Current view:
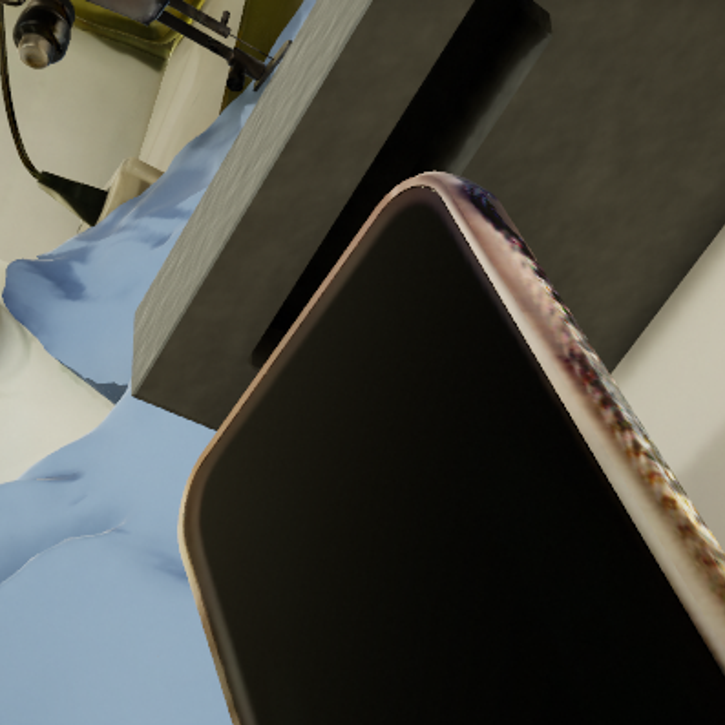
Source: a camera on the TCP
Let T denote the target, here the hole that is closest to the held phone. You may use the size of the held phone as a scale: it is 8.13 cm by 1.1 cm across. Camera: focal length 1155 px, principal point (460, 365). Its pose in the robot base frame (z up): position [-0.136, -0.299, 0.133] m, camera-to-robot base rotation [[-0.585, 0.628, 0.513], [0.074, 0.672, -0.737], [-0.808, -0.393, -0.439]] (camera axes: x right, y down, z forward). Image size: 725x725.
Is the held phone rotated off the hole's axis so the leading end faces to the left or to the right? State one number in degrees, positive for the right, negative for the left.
-6

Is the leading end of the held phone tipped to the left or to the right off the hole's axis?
left

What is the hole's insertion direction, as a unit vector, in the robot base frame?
[0.25, -0.97, 0.00]

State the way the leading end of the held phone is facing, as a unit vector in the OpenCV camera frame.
[-0.37, -0.66, 0.65]

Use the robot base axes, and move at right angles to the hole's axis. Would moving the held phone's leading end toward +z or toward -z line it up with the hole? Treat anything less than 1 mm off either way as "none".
-z

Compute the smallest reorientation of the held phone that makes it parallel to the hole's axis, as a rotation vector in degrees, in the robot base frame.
[15, 4, 6]

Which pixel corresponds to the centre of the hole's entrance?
(395, 201)

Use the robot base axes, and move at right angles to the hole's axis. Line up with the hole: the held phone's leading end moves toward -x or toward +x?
-x

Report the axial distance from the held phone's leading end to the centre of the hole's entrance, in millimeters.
29.7

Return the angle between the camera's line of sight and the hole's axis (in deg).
24

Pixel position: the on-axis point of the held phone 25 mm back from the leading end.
(353, 448)

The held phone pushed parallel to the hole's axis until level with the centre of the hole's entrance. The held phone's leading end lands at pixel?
(288, 263)

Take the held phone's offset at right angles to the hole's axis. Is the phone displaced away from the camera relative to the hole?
Yes

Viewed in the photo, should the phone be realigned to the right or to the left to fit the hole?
Right

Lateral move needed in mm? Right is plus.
22.2 mm

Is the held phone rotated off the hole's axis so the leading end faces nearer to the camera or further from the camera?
nearer

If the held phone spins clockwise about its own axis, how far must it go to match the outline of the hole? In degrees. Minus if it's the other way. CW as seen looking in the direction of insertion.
1

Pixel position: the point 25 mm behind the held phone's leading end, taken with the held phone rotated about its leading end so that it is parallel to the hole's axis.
(324, 421)

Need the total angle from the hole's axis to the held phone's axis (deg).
17
